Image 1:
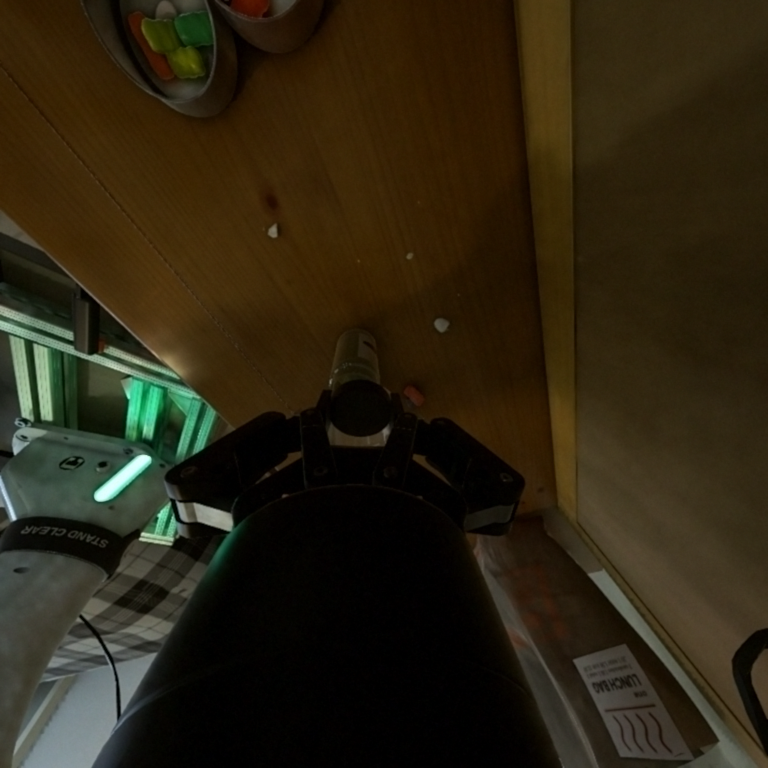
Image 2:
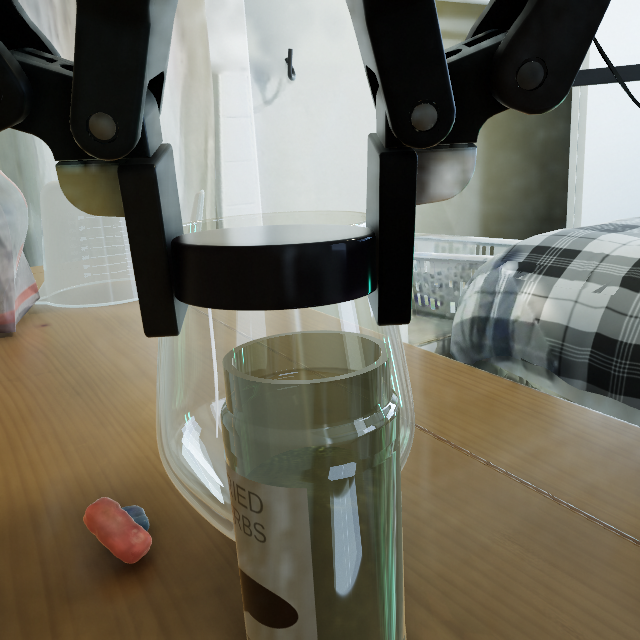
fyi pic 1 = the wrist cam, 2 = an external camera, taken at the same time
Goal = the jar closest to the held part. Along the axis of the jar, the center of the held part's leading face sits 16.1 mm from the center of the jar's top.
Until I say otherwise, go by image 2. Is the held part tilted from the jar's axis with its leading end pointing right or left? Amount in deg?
left, 1 degree

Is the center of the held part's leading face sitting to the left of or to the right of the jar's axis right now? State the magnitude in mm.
left, 5.5 mm

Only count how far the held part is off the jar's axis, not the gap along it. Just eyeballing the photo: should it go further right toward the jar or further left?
It should go further right.

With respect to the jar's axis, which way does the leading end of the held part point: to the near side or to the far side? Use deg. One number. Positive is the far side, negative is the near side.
-1
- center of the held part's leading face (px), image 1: [361, 404]
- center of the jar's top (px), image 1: [354, 393]
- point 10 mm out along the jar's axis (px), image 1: [353, 401]
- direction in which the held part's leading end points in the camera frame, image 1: [-0.04, -0.57, 0.82]
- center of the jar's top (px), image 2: [306, 353]
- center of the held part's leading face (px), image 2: [277, 288]
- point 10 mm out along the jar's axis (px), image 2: [303, 311]
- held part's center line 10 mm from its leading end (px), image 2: [275, 242]
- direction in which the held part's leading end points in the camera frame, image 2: [0.03, 0.97, 0.24]
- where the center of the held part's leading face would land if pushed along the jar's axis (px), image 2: [282, 358]
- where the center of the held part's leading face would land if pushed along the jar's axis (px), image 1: [361, 391]

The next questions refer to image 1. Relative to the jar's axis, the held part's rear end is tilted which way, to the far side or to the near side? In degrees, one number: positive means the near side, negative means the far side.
-1
